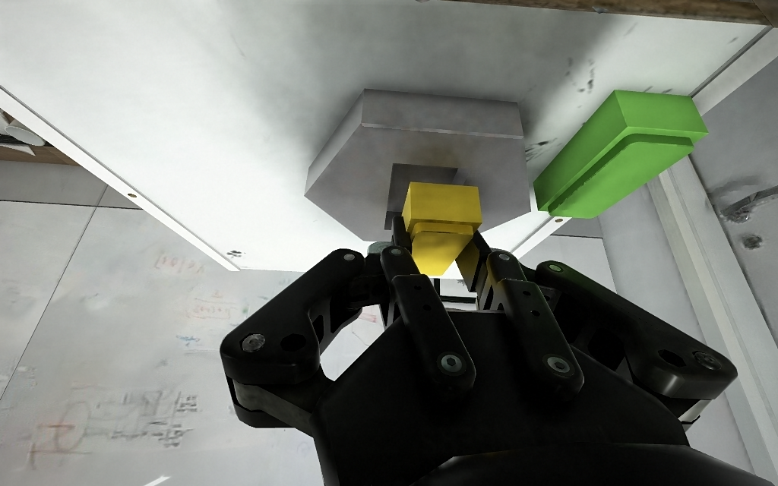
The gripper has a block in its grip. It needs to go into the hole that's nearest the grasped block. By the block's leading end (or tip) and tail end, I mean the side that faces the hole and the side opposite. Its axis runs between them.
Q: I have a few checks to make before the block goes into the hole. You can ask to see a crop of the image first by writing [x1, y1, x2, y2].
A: [350, 100, 530, 280]
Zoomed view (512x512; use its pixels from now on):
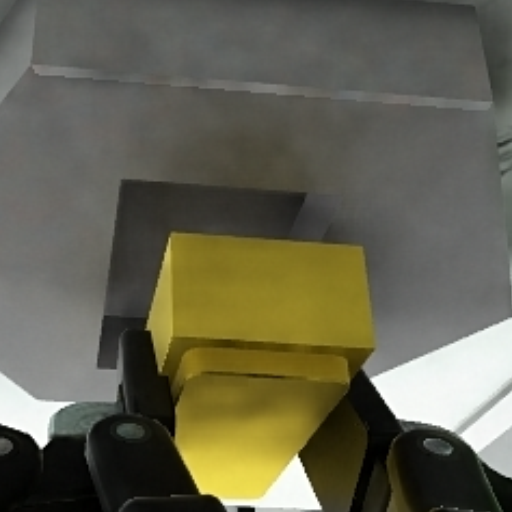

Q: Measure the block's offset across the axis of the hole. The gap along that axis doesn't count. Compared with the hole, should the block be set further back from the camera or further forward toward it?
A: Further forward

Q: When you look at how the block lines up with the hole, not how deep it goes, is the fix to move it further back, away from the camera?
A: No

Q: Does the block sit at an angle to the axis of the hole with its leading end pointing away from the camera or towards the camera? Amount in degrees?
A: away, 1°

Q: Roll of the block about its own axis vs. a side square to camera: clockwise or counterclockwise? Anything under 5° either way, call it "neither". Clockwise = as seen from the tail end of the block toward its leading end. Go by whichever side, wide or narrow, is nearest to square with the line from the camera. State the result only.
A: clockwise

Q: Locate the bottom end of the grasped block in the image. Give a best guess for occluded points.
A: (225, 335)

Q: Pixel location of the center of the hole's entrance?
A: (197, 297)

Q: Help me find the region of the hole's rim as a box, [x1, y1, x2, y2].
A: [96, 178, 344, 378]

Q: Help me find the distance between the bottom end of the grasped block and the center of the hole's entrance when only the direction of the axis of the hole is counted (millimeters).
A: 7 mm

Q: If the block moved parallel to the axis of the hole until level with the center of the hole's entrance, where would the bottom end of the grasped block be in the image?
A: (224, 304)

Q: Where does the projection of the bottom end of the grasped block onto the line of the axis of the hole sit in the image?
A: (198, 328)
